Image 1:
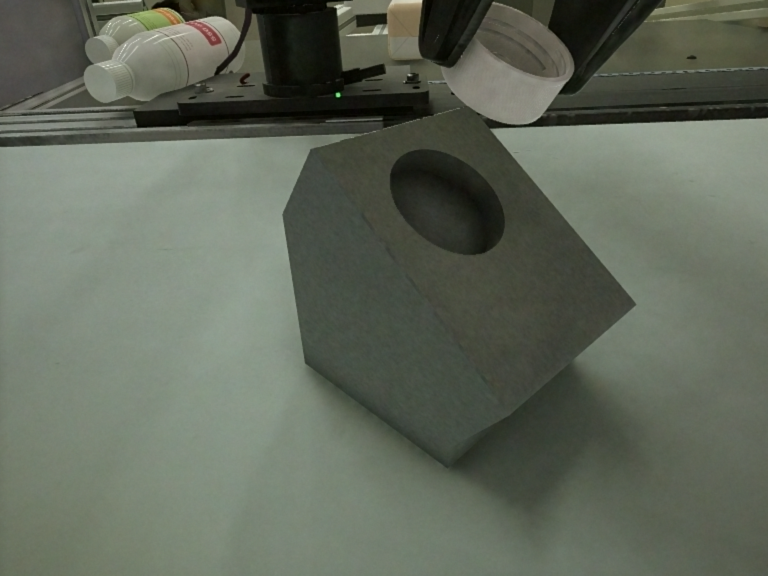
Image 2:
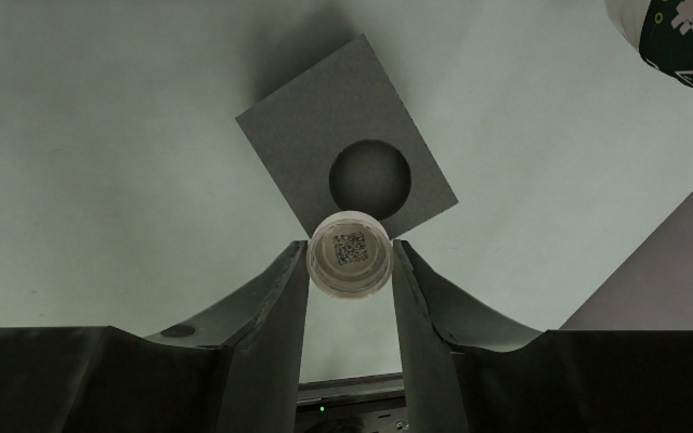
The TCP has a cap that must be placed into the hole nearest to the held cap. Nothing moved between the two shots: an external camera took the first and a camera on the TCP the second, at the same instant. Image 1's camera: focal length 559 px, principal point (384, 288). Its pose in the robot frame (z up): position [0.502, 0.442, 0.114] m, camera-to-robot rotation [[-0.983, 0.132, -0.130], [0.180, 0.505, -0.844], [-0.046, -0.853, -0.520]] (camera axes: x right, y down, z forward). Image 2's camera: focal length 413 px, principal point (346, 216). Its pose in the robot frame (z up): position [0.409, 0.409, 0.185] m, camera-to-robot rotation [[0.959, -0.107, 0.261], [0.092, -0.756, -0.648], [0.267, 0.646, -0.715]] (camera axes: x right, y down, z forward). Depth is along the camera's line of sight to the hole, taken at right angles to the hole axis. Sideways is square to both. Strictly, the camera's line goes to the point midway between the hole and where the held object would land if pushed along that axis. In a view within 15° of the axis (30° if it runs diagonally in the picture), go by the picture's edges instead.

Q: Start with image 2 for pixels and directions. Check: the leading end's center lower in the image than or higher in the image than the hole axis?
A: Lower
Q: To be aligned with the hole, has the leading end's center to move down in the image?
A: No
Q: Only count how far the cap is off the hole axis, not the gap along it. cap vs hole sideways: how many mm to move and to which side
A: 6 mm, right
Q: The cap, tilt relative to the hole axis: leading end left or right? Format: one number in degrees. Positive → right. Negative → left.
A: -3
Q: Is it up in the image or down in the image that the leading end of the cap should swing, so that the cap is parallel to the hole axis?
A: Down
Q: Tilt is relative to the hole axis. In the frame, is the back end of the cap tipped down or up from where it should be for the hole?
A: down
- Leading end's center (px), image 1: (490, 88)
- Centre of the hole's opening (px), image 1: (449, 199)
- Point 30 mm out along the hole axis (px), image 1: (517, 114)
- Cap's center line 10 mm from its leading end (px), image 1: (510, 54)
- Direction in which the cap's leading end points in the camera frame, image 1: [-0.34, 0.55, 0.76]
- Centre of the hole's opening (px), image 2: (369, 181)
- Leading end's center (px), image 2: (350, 247)
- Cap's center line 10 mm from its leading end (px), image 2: (350, 256)
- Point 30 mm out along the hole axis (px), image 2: (367, 191)
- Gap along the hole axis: 19 mm
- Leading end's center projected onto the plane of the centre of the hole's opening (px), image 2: (353, 235)
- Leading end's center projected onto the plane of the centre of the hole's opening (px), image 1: (454, 139)
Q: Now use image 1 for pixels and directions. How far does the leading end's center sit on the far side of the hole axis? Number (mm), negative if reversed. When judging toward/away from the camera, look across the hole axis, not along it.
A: 22
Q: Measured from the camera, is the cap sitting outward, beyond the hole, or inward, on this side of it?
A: Outward
